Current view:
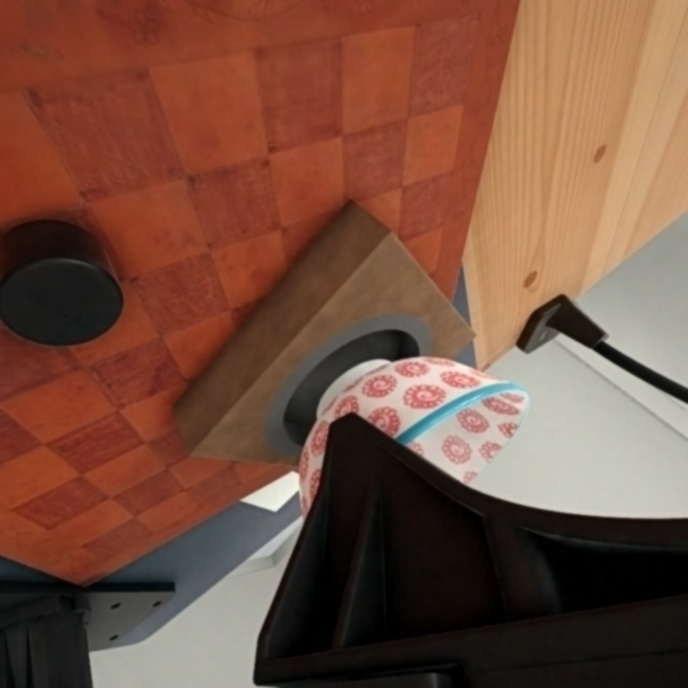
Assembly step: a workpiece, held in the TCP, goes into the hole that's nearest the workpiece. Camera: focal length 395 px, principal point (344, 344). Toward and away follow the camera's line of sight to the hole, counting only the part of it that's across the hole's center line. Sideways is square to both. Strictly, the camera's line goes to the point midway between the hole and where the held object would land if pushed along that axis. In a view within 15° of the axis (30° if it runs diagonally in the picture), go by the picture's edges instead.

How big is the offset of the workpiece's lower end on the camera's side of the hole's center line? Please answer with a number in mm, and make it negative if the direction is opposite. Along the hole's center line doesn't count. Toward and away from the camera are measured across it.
-1.4

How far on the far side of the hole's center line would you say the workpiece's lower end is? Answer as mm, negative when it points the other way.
+1.4

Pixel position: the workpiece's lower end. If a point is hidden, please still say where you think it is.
(357, 394)

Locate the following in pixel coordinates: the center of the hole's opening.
(355, 392)

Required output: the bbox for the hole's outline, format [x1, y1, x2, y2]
[283, 329, 419, 446]

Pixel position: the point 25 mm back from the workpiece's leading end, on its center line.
(383, 429)

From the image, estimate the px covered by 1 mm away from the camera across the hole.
0.9

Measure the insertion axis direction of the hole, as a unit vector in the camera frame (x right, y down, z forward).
[-0.52, -0.62, 0.59]

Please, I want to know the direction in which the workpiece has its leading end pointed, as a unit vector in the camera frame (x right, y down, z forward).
[-0.51, -0.63, 0.59]

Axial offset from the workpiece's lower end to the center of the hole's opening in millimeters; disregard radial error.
0.3 mm

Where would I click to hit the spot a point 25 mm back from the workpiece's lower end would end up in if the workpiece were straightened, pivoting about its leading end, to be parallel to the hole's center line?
(384, 429)

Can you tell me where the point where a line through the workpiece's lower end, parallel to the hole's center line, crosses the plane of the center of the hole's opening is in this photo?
(357, 393)
